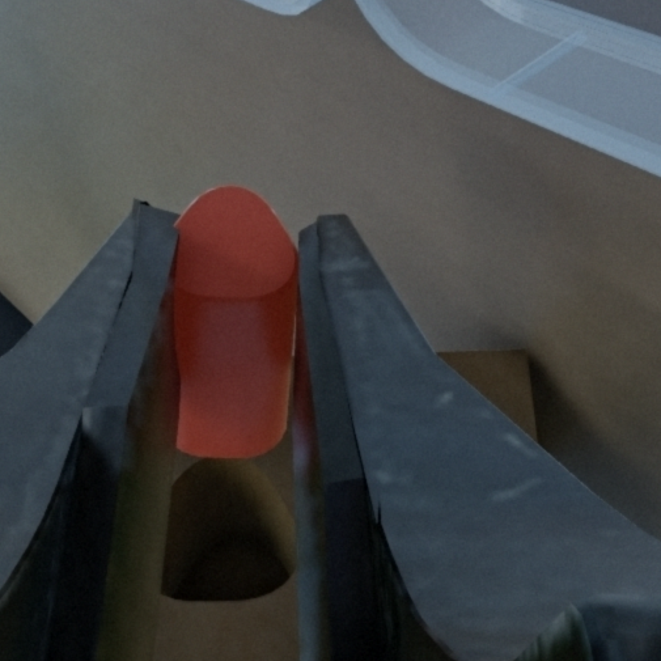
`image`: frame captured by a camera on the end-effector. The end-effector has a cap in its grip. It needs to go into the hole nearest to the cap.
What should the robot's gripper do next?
Tilt the cap's back end 5 degrees left and 8 degrees away from the camera, pivoting on its leading end. Shift the cap 3 mm left and 2 mm toward the camera. Then push it straight in.
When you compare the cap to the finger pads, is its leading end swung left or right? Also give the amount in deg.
0 degrees
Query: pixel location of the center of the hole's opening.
(219, 532)
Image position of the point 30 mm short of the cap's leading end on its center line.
(228, 258)
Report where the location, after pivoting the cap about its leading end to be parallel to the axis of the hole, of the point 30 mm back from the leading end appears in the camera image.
(192, 222)
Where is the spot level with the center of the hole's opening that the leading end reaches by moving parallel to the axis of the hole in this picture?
(242, 511)
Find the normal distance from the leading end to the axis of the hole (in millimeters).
3 mm
